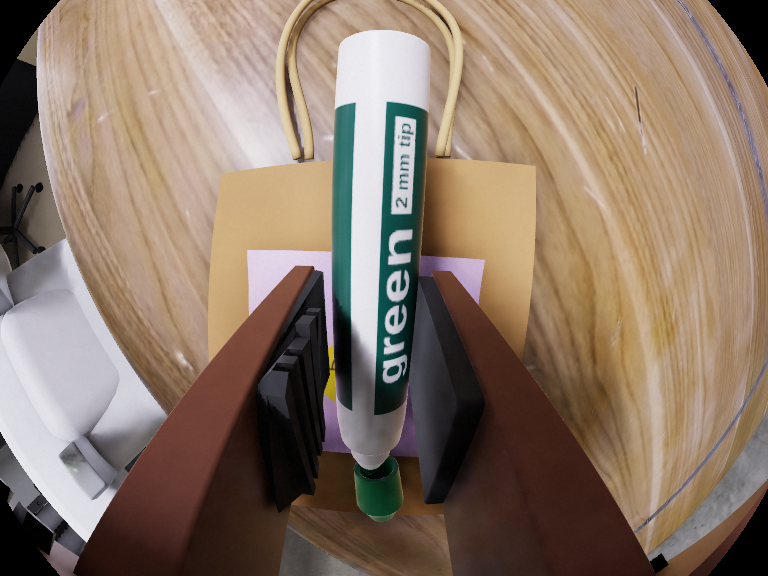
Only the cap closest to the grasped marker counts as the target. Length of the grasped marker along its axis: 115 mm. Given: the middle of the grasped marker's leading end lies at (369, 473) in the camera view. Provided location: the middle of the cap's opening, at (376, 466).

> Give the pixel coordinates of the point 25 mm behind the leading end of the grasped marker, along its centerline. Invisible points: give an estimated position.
(371, 424)
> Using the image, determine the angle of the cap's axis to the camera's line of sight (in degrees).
46
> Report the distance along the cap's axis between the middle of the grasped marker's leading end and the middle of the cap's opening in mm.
2.8 mm
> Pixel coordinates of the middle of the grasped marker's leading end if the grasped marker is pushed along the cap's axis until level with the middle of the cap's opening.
(370, 478)
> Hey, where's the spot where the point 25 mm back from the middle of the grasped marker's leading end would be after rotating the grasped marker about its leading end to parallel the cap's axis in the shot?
(362, 413)
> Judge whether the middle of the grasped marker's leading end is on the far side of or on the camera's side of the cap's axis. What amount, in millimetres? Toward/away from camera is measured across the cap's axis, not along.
5.9 mm to the camera's side
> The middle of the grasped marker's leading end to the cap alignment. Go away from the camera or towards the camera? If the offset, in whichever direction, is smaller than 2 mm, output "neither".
away
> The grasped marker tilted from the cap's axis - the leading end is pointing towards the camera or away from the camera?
away
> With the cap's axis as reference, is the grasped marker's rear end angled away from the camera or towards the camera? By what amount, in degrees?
12° towards
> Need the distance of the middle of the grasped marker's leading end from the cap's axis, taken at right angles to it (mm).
6.3
